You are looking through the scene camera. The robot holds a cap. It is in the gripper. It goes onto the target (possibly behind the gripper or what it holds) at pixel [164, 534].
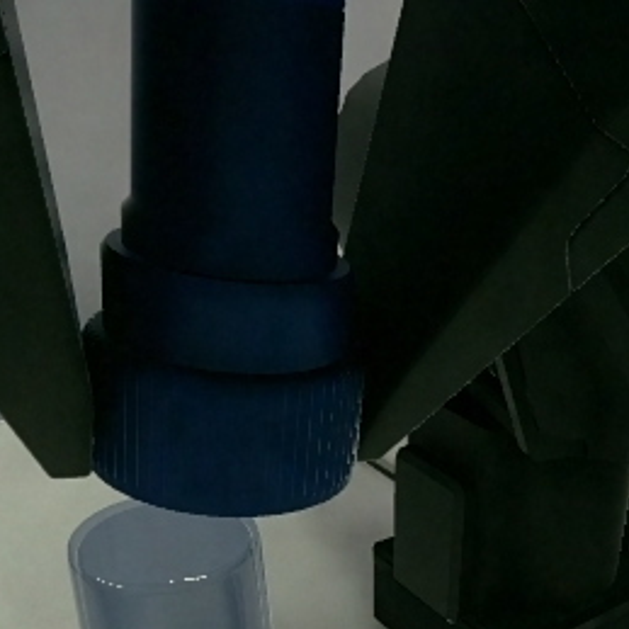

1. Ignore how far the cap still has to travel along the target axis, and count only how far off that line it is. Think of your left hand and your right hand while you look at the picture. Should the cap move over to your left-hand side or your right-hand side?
It should move over to the left-hand side.
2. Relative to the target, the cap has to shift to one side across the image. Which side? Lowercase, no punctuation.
left
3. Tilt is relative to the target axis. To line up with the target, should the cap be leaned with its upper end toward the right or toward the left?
Its upper end should be leaned toward the left.
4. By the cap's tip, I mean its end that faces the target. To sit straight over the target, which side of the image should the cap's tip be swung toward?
Right
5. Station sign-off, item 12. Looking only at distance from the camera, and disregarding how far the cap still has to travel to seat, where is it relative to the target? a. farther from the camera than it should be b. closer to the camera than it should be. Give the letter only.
a
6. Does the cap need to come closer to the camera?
Yes.
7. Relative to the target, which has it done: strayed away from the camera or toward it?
away
